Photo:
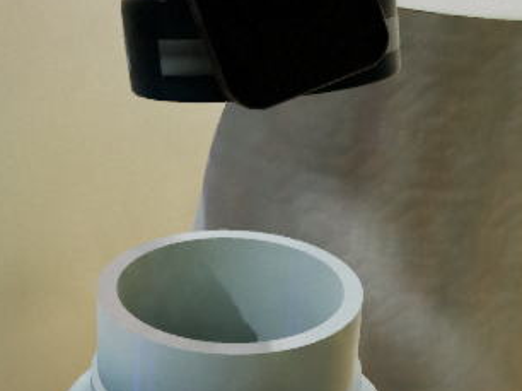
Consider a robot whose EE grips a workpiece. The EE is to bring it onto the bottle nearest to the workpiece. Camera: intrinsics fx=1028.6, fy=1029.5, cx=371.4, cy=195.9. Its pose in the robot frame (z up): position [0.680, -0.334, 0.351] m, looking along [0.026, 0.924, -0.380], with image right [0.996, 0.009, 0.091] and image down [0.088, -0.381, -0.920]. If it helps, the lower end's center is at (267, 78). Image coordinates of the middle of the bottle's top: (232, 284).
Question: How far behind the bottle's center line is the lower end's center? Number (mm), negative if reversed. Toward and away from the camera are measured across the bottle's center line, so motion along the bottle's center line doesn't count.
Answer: 18.0
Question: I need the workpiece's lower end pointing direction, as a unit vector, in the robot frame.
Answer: [0.16, -0.13, -0.98]
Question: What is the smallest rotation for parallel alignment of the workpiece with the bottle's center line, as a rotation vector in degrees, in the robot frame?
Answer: [7, 9, 0]
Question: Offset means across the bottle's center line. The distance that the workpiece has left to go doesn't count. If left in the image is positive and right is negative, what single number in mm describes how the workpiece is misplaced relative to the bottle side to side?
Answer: -3.5 mm
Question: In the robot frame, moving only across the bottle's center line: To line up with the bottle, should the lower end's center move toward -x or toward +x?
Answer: -x
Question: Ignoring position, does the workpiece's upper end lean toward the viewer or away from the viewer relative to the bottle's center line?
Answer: Away
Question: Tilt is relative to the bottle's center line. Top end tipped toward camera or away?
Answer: away
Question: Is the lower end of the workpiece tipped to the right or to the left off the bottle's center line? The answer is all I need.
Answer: Right
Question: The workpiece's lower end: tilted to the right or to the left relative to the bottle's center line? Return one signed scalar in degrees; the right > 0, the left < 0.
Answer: 8
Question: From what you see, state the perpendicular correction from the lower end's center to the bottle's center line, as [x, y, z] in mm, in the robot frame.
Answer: [-1.7, -18.3, 0.0]
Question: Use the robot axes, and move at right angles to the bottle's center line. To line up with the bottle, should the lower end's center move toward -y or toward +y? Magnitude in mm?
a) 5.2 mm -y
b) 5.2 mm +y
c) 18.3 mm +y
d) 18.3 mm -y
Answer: d
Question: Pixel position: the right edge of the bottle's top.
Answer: (363, 289)
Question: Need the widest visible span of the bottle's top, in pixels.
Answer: 268
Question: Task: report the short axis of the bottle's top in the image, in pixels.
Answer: 125
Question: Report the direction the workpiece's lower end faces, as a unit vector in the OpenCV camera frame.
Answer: [0.07, 0.96, 0.26]
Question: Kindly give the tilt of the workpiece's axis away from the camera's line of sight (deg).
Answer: 82
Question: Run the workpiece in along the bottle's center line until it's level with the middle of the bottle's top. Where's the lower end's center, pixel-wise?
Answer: (259, 231)
